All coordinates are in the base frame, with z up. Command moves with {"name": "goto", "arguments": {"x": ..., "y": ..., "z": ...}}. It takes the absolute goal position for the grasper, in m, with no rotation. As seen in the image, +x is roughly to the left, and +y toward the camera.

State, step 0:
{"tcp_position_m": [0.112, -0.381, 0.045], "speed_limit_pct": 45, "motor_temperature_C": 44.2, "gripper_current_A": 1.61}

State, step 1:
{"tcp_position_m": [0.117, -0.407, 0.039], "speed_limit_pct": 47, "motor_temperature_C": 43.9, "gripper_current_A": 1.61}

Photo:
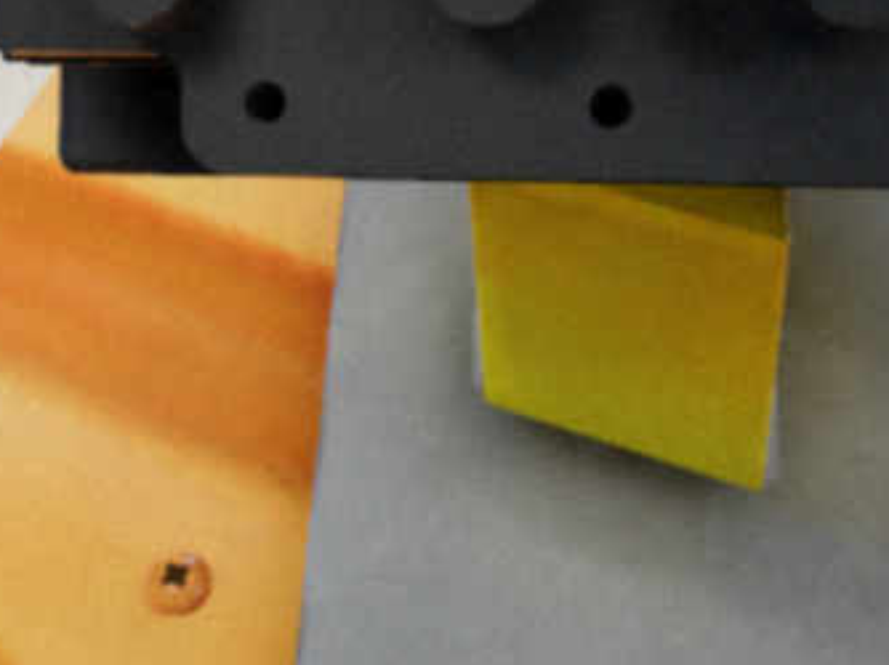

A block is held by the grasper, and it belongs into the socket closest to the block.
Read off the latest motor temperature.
43.9 C
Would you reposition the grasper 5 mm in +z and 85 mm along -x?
{"name": "goto", "arguments": {"x": 0.032, "y": -0.407, "z": 0.044}}
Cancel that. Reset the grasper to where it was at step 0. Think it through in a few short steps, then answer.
Now at [0.117, -0.407, 0.039]
Move by [-0.005, 0.026, 0.006]
x: 0.117 - 0.005 = 0.112
y: -0.407 + 0.026 = -0.381
z: 0.039 + 0.006 = 0.045
So: {"name": "goto", "arguments": {"x": 0.112, "y": -0.381, "z": 0.045}}
